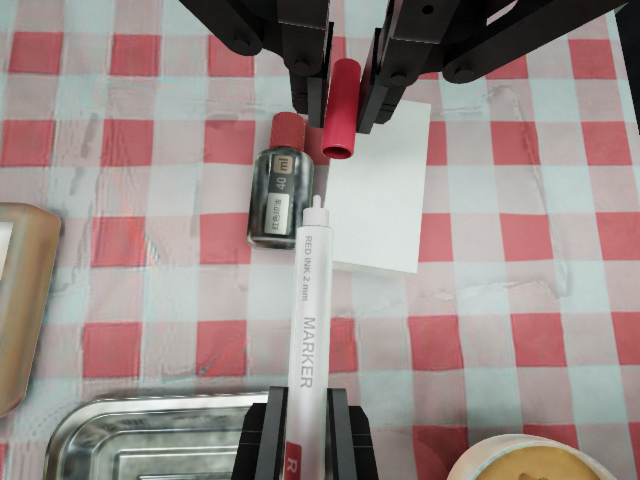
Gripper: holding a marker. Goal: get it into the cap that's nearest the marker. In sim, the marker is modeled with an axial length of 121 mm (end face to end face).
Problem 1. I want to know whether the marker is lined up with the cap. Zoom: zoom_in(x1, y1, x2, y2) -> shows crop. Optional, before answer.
zoom_in(240, 100, 420, 280)
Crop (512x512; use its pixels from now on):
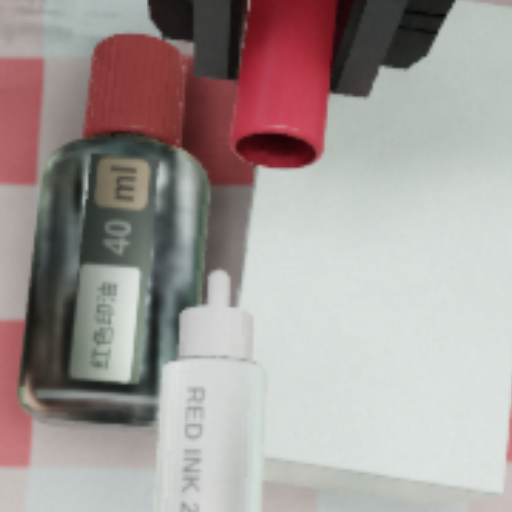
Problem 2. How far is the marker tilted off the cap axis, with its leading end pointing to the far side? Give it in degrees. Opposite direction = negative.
1
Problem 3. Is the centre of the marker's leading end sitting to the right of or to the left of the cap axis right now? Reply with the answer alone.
Left
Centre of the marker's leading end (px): (219, 270)
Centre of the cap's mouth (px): (276, 151)
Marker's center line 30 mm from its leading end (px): (209, 477)
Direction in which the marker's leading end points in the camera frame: [0.05, -0.98, 0.19]
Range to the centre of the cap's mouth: 14.7 cm
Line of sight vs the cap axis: 66 deg
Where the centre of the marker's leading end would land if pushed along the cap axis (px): (235, 146)
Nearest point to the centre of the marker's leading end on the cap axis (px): (261, 275)
